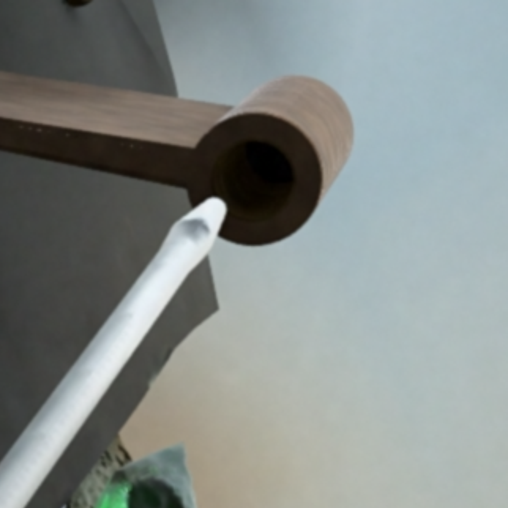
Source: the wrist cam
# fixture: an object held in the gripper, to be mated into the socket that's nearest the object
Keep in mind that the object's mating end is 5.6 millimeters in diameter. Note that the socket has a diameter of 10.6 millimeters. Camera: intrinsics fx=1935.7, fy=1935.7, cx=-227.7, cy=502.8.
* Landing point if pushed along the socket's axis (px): (234, 187)
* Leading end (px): (214, 208)
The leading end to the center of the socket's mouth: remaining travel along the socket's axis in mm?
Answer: Hard to tell when looking along the axis: about 0 to 22 mm. A look from the side would help.
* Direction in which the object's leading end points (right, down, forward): [0.42, -0.46, 0.78]
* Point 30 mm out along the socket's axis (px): (217, 222)
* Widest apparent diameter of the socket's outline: 80 px
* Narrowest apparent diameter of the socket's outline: 78 px
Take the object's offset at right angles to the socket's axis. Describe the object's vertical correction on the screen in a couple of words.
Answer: Move it up
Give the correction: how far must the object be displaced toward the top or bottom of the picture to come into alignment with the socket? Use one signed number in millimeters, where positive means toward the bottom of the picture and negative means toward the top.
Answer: -1.1 mm
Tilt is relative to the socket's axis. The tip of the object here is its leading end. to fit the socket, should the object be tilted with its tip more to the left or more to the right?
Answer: left
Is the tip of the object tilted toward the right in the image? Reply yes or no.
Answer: yes
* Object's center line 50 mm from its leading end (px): (101, 366)
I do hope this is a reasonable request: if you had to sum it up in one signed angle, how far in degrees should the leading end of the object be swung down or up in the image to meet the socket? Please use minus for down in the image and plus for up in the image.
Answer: -10°
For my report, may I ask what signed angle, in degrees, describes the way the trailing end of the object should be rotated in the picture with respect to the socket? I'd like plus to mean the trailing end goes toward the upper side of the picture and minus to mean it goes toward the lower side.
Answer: +10°
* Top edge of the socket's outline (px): (256, 140)
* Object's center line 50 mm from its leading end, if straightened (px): (137, 294)
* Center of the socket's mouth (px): (253, 180)
